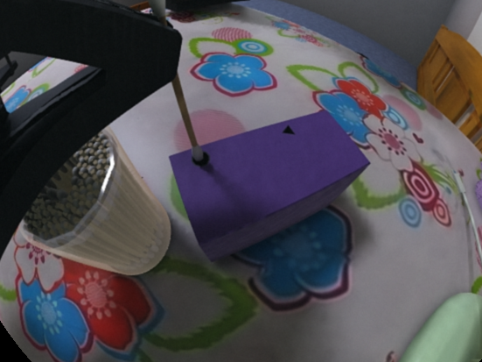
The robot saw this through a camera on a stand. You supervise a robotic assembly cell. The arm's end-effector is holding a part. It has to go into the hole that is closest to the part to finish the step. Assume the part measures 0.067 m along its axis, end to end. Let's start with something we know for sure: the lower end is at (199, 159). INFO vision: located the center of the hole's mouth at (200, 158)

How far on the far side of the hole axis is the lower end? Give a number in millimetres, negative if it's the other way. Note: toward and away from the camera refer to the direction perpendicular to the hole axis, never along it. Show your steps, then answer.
Lower end at (199, 159), hole at (200, 158)
Gap along the axis ≈ 0.5 mm
Pushed straight in, it lands at (199, 160)
Its miss has a component of 1.3 px toward the camera
Scale that way ≈ 2.1 px/mm
Offset = 1.3 / 2.1 = 0.6 mm
=> -0.6
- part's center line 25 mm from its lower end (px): (184, 113)
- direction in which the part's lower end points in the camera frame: [-0.03, 0.54, 0.84]
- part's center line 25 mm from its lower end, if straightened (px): (192, 111)
